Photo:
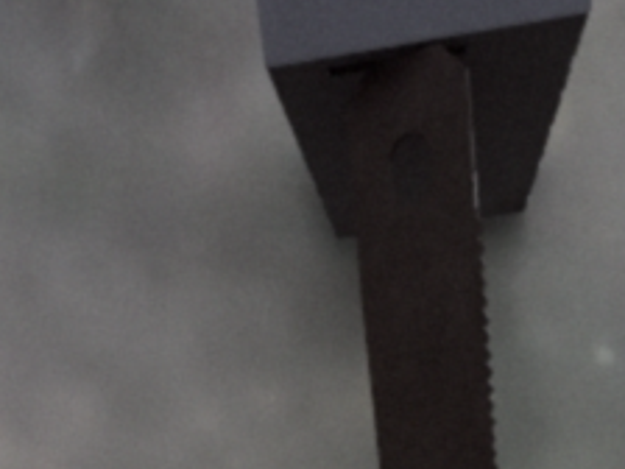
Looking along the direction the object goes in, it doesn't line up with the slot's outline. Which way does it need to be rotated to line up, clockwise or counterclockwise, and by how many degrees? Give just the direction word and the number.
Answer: clockwise 20

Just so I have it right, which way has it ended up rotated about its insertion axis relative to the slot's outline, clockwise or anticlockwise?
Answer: Anticlockwise

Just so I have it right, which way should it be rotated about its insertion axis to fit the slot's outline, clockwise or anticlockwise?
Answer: Clockwise

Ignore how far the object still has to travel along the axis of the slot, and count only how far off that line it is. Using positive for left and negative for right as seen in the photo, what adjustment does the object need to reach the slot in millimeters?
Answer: +1 mm

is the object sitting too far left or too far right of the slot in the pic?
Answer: too far right

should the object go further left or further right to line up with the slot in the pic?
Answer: further left
